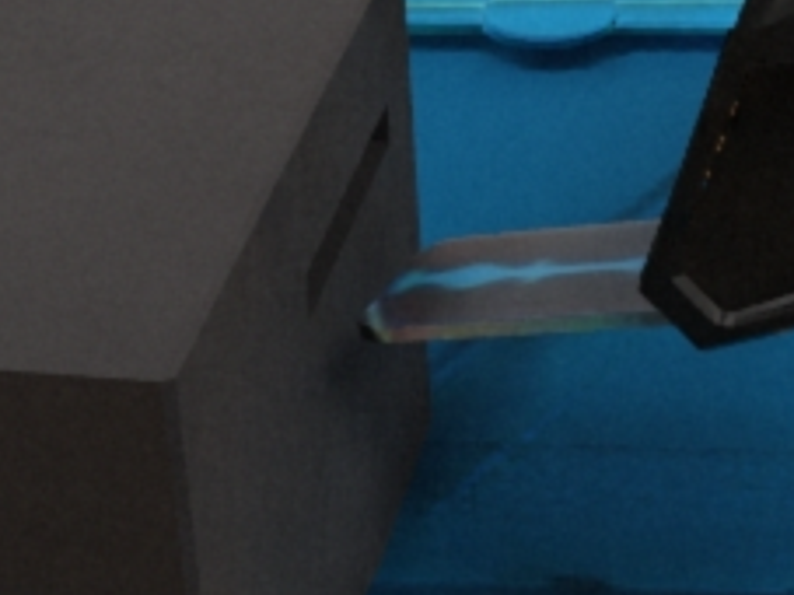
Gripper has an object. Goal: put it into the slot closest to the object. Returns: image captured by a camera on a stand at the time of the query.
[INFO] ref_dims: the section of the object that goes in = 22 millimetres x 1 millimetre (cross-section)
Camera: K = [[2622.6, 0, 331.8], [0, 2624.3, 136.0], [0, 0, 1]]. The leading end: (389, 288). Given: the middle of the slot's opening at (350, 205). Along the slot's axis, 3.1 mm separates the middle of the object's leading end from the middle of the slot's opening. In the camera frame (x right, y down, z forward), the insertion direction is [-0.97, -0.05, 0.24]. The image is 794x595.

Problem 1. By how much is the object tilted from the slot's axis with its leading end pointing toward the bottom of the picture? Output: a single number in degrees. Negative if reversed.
7

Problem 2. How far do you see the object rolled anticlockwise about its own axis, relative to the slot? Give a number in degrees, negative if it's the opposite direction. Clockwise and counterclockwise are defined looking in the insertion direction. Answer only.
-14

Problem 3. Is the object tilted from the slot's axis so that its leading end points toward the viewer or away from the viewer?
Away

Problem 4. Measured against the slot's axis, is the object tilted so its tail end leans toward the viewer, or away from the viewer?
Toward

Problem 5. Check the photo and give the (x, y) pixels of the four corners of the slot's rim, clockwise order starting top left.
(387, 102), (389, 142), (309, 320), (305, 277)

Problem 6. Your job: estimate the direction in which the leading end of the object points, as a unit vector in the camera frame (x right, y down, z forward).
[-0.94, 0.09, 0.33]

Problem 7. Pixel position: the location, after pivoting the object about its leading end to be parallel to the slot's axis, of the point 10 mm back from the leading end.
(537, 297)

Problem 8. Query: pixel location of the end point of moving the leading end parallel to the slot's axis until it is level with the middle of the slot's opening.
(345, 285)
